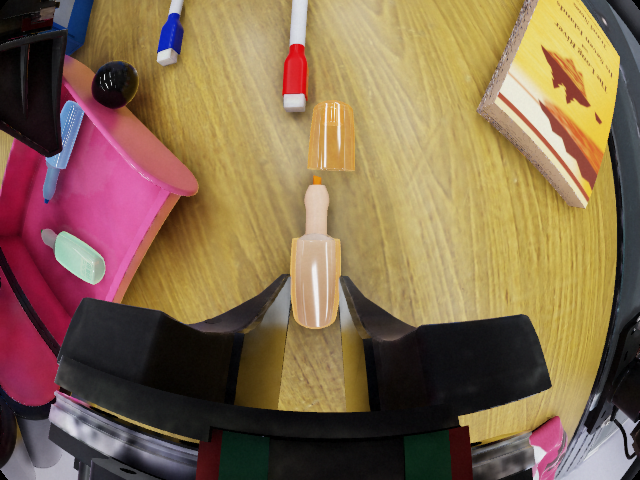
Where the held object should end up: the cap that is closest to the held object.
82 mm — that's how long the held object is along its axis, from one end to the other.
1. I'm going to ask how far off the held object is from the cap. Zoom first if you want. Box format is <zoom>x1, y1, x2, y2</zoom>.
<zoom>270, 140, 370, 240</zoom>
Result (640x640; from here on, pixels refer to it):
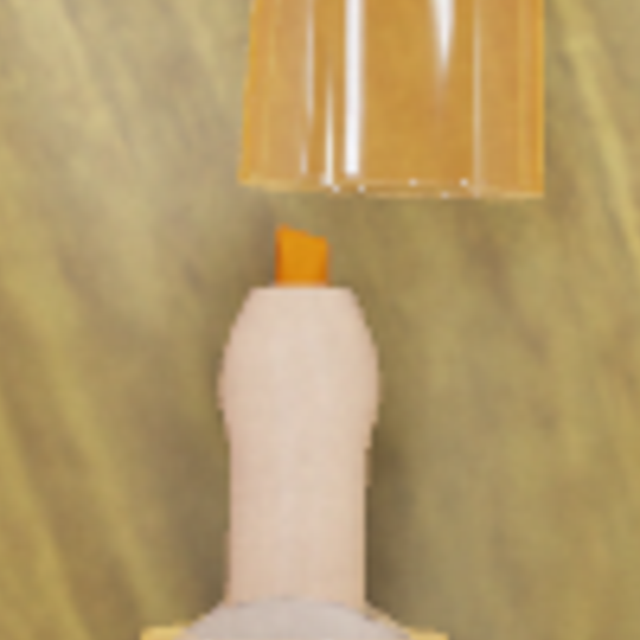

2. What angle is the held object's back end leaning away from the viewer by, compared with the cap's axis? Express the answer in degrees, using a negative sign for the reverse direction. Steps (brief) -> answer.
If it were straight, the held object would be seen about 87° from end-on
It's seen about 82° from end-on
Its back end leans 87 - 82 = 5° toward the viewer, so its leading end points away from the viewer
So: -5

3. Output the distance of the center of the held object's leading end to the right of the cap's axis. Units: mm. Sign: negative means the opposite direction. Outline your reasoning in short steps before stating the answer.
Leading end at (302, 226), cap at (389, 189)
Gap along the axis ≈ 3.4 mm
Pushed straight in, it lands at (303, 185)
Its miss has a component of 86.1 px to the left
Scale that way ≈ 12.19 px/mm
Offset = 86.1 / 12.19 = 7.1 mm
So: -7.1

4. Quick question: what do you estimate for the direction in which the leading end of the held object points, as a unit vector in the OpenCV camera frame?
[0.02, -1.00, -0.09]

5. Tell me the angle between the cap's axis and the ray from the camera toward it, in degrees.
86

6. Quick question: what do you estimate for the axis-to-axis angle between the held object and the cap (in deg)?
6
